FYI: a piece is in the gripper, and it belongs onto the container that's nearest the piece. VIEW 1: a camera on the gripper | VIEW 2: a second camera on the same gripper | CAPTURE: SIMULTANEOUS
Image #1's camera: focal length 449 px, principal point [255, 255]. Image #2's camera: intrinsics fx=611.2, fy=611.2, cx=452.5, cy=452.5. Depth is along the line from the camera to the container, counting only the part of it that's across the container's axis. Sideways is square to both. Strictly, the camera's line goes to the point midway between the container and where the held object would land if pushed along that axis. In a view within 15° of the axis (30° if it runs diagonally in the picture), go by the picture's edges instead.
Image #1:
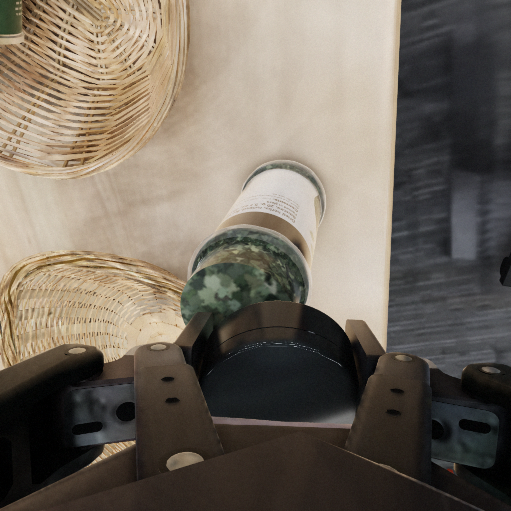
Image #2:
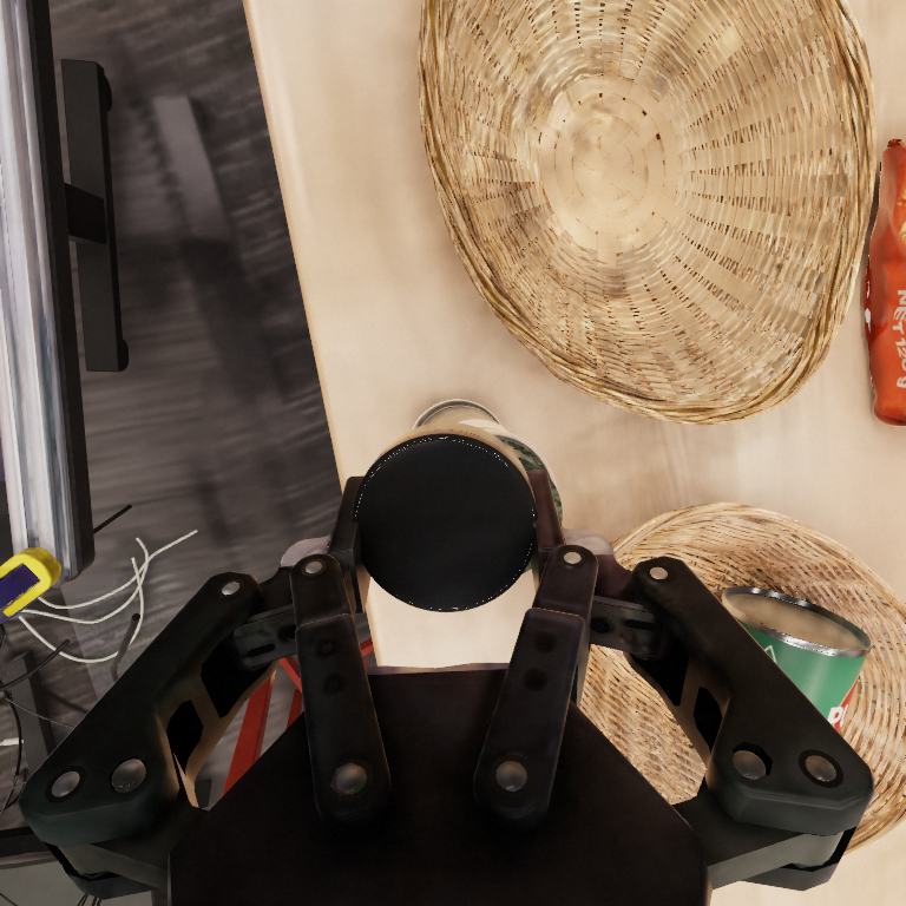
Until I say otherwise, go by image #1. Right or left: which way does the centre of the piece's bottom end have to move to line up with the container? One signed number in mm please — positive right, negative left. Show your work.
Leading end at [278, 363], container at [236, 314]
Gap along the axis ≈ 11.5 mm
Pushed straight on, it lands at [283, 342]
Its miss has a component of 52.8 px right
Scale that way ≈ 2.83 px/mm
Offset = 52.8 / 2.83 = 18.7 mm
Final answer: -18.7
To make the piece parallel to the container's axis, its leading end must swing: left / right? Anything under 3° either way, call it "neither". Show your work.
Leading end at [278, 363]
10 mm back along its center line: [278, 384]
If it were straight, that would be at [273, 384]
The difference has a component of 4.8 px right
At about 3.22 px/mm, that's 4.8 / 3.22 = 1.5 mm
Its rear end leans asin(1.5 / 10) = 9° that way, so its leading end points left
Final answer: Right
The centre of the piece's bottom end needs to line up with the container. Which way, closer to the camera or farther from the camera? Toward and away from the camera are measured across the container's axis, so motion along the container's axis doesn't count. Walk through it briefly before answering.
Image #1: leading end at [278, 363], container at [236, 314]
Image #2: leading end at [447, 505], container at [499, 518]
Let g be the gap along the axis, d the offset away from image #1's camera, and s the offset to the right in image #1
s ≈ 18.6 mm
In image #1 it looks 9.4 mm out along the axis: 0.6 g + 0.8 d - 0.08 s = 9.4
In image #2 it looks -10.8 mm out along the axis: 0.35 g - 0.71 d - 0.61 s = -10.8
Solving: g = 11.6 mm, d = 4.9 mm
Final answer: Closer
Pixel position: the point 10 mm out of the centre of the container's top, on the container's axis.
[229, 331]
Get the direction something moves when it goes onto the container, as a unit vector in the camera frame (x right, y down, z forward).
[0.19, -0.44, 0.87]
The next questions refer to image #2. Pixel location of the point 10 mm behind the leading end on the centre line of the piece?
[446, 515]
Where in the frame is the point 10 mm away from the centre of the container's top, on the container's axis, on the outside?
[505, 528]
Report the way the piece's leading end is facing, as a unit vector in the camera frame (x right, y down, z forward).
[0.05, -0.20, 0.98]
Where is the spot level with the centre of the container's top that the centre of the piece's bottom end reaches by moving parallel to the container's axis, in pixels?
[444, 495]
